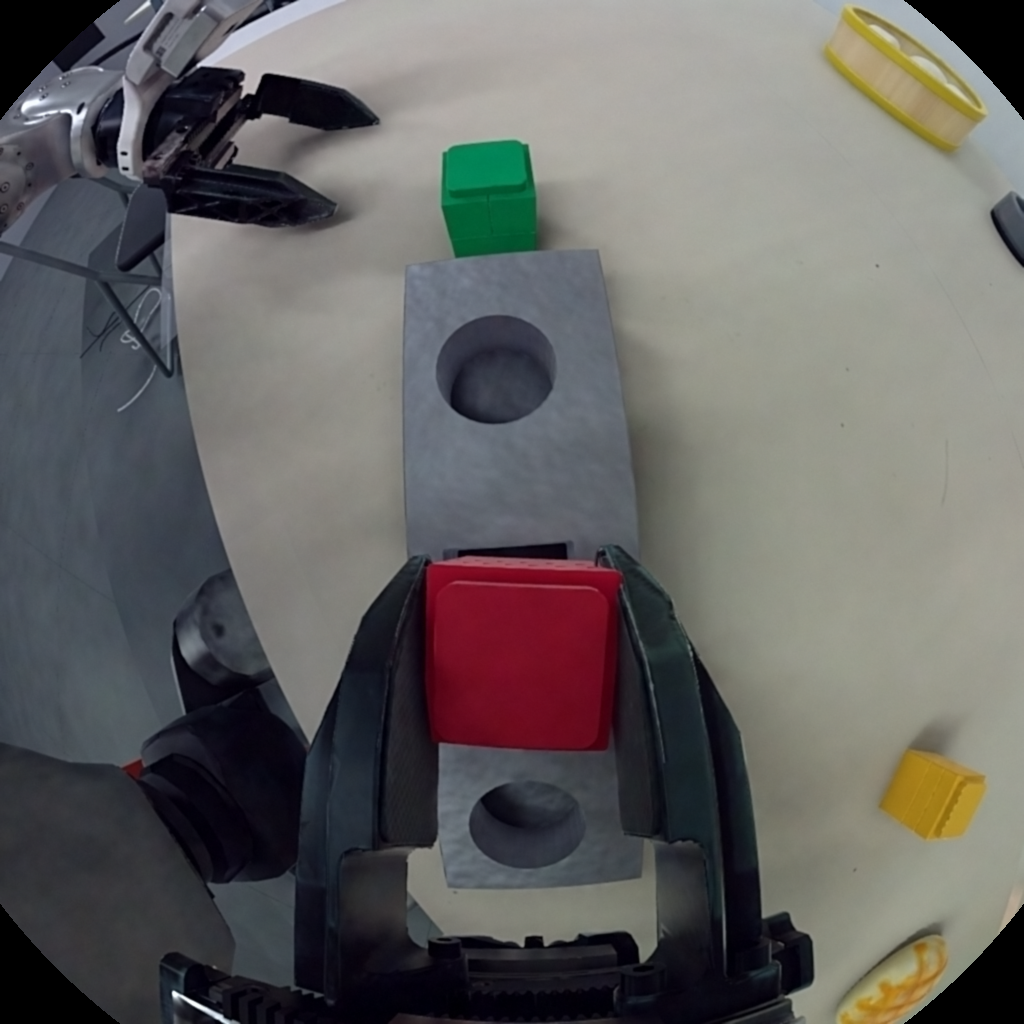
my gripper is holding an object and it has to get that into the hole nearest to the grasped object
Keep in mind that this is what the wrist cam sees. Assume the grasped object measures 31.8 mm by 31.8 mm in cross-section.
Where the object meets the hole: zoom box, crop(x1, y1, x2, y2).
crop(360, 490, 620, 750)
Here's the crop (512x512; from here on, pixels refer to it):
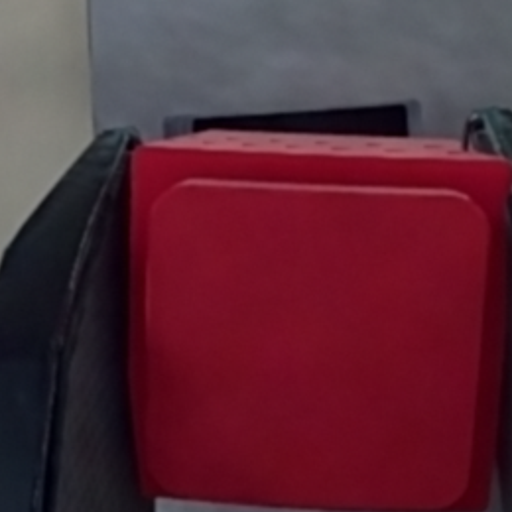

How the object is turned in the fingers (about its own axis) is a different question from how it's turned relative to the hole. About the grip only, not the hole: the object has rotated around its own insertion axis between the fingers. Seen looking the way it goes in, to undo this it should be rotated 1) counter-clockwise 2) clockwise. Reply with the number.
1

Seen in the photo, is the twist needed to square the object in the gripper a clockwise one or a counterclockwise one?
It's a counterclockwise twist.

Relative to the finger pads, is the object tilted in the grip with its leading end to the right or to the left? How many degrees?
0.6° right

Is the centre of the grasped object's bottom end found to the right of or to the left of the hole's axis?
Right

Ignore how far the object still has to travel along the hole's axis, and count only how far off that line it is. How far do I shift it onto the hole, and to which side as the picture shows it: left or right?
3.7 mm to the left

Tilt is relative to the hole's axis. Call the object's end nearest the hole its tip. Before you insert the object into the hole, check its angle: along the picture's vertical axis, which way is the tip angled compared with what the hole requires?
Up

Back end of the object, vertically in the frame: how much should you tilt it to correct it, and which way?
1.8°, up

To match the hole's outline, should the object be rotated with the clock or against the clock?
against

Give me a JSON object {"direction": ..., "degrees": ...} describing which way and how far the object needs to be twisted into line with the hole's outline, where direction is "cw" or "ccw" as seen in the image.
{"direction": "ccw", "degrees": 6.2}

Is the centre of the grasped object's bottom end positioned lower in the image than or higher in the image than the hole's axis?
Lower

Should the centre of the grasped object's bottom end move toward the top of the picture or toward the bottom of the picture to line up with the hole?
Up

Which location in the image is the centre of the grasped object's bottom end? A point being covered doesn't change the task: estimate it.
(327, 261)

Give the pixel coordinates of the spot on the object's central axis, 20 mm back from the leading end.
(322, 296)

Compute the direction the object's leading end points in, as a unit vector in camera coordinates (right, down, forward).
[0.06, 0.07, 1.00]

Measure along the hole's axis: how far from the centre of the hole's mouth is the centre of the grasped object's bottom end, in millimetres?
Hard to tell from nearly end-on: about 0 to 9 mm. A side view would settle it.

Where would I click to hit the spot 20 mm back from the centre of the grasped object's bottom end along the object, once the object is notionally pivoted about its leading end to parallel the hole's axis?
(324, 290)

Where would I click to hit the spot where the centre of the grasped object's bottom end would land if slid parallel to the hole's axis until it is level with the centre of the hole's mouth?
(327, 258)

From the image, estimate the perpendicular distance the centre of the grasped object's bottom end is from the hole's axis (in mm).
4.5
